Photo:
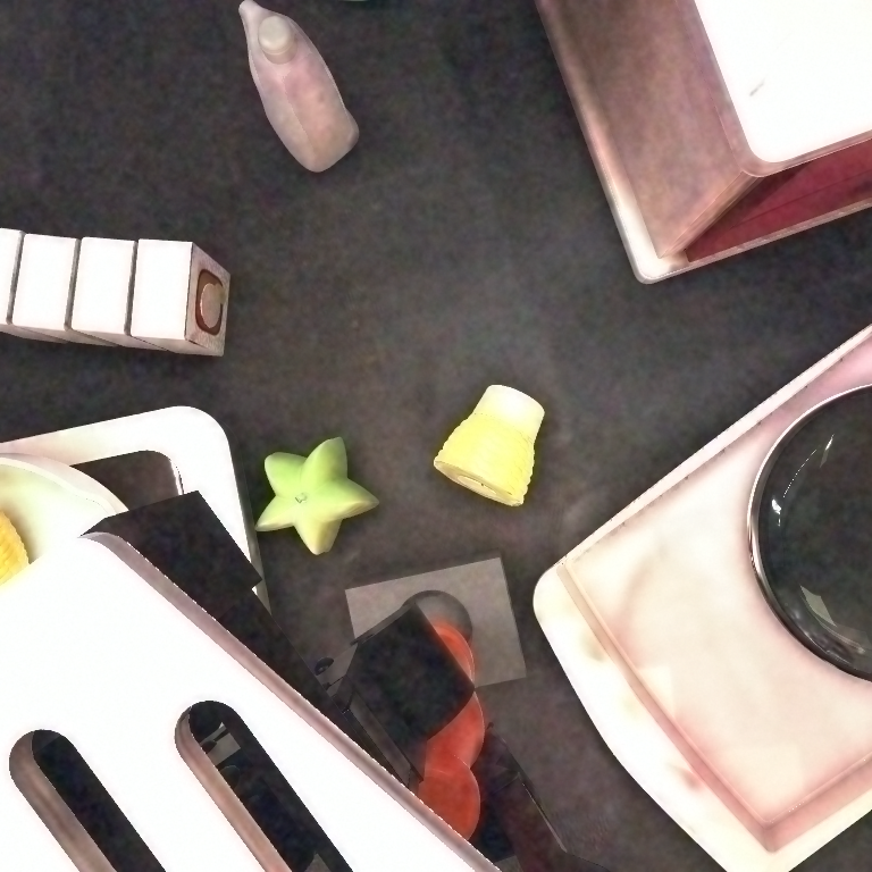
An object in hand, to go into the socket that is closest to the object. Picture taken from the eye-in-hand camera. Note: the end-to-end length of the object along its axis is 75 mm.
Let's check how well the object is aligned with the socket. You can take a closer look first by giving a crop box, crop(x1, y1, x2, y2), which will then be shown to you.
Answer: crop(310, 540, 610, 840)
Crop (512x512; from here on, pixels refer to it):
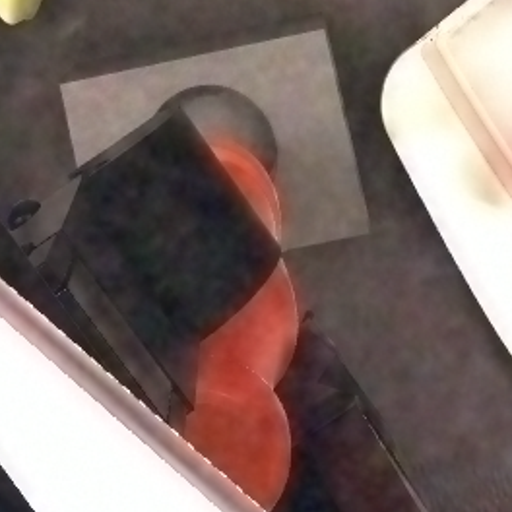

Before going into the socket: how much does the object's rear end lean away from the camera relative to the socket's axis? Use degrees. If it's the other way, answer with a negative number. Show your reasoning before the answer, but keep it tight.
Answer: Leading end at [202, 209]
50 mm back along its center line: [202, 352]
If it were straight, that would be at [180, 327]
The difference has a component of 20.0 px away from the camera
At about 6.97 px/mm, that's 20.0 / 6.97 = 2.9 mm
Its rear end leans asin(2.9 / 50) = 3° that way, so its leading end points towards the camera
Answer: 3

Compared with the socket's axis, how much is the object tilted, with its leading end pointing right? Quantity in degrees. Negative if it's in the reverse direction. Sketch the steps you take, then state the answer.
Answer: Leading end at [202, 209]
50 mm back along its center line: [202, 352]
If it were straight, that would be at [180, 327]
The difference has a component of 25.9 px right
At about 6.92 px/mm, that's 25.9 / 6.92 = 3.7 mm
Its rear end leans asin(3.7 / 50) = 4° that way, so its leading end points left
Answer: -4

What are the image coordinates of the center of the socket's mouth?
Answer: [210, 154]

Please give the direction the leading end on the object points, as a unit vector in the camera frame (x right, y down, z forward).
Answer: [-0.01, -0.04, 1.00]

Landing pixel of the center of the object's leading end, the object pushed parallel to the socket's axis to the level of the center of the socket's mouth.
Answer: [212, 156]

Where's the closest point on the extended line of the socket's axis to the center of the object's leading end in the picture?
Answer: [200, 207]
